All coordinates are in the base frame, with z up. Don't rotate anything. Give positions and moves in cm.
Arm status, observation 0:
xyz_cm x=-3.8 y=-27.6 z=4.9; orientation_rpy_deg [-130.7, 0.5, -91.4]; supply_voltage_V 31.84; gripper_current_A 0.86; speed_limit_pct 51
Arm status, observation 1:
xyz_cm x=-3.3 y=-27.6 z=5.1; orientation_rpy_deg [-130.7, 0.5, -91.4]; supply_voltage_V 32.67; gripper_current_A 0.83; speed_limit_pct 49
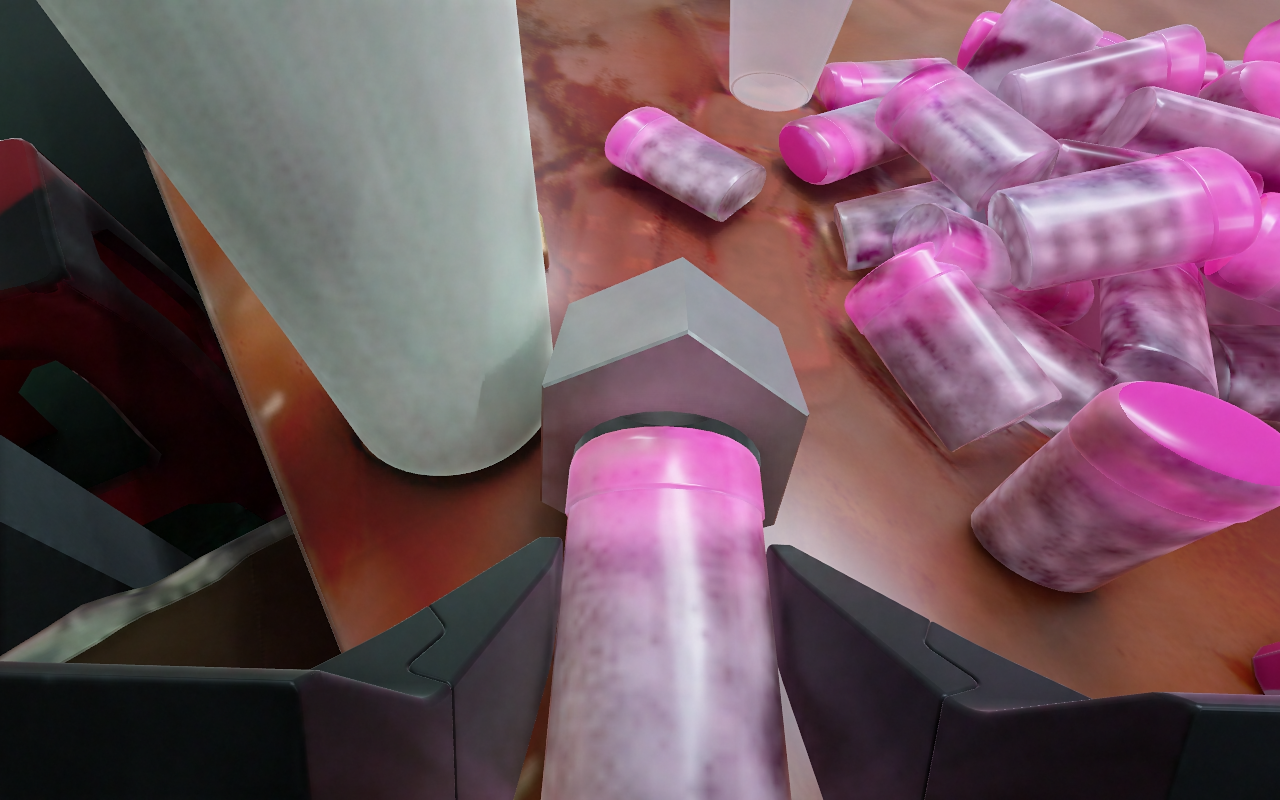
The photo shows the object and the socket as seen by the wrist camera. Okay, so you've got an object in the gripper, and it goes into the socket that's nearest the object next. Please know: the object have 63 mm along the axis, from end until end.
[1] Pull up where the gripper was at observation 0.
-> x=-3.8 y=-27.6 z=4.9
